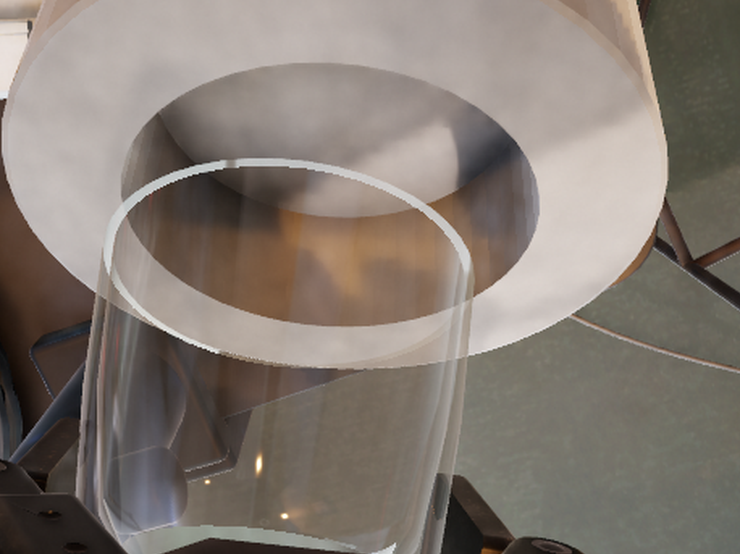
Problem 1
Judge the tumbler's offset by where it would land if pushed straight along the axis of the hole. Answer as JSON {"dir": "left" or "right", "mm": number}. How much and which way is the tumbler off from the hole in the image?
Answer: {"dir": "left", "mm": 6.9}

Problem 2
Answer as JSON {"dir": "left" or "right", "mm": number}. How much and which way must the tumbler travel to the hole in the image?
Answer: {"dir": "right", "mm": 6.9}

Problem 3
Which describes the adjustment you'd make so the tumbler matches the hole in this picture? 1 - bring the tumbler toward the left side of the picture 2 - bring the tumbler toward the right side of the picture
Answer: 2

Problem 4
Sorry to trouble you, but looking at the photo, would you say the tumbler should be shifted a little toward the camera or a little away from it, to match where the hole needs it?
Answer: toward

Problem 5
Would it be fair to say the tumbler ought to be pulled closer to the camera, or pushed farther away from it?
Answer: pulled

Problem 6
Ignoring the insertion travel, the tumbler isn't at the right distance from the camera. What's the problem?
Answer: It's too far from the camera.
